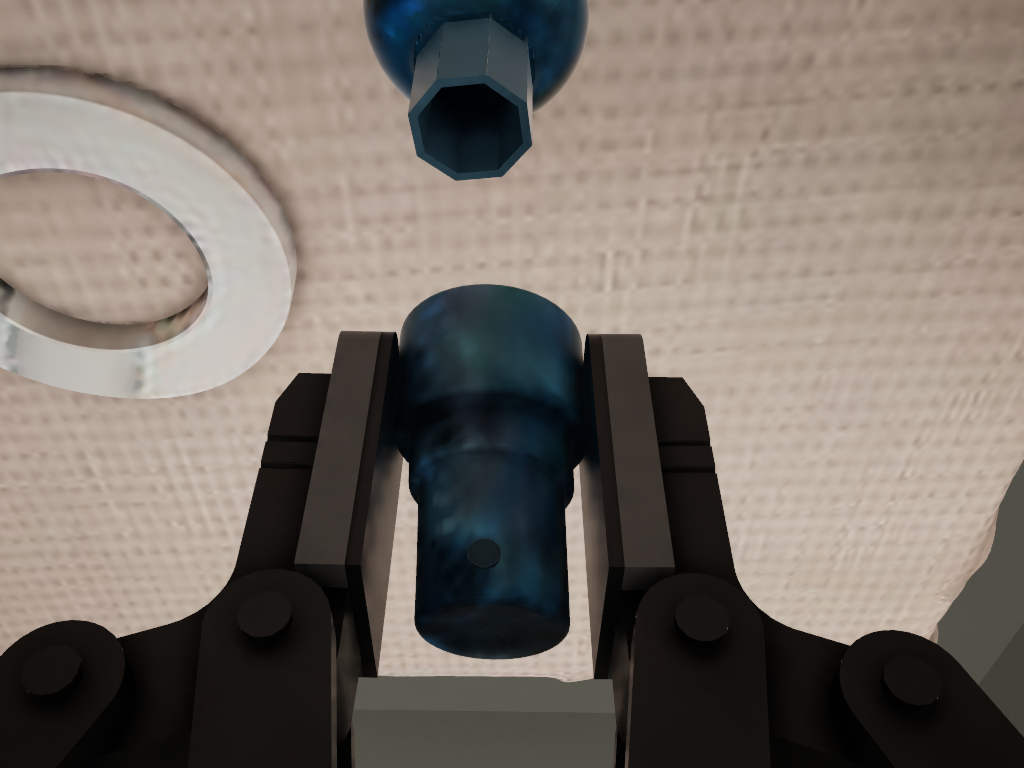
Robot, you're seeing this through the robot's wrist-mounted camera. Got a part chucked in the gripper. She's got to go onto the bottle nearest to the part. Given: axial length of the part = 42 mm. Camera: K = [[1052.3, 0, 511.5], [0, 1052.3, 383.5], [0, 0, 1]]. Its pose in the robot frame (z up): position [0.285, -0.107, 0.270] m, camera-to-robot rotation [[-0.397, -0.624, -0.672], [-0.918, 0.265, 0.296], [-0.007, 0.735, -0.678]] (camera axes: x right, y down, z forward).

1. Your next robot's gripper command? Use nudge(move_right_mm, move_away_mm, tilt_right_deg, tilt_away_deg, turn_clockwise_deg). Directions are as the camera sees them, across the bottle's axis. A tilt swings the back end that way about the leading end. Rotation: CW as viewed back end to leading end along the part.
nudge(-4.2, -10.2, 0, -5, 0)

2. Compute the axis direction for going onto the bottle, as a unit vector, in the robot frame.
[0.00, 0.00, -1.00]

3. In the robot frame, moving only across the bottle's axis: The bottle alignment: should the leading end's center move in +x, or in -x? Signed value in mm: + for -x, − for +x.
-11.0

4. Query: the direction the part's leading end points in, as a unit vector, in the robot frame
[0.08, -0.04, -1.00]

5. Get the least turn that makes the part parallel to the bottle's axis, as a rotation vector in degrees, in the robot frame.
[2, 5, 0]

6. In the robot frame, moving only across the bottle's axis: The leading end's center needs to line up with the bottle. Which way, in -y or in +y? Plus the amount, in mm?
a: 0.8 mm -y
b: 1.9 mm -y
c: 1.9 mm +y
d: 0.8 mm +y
a
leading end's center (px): (491, 341)
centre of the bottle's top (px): (470, 131)
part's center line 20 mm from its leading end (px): (487, 465)
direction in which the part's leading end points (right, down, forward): [0.01, -0.79, 0.61]
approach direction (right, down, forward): [0.01, -0.73, 0.68]
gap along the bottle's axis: 34.0 mm
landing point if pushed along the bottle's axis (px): (495, 188)
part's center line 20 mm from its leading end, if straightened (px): (488, 457)
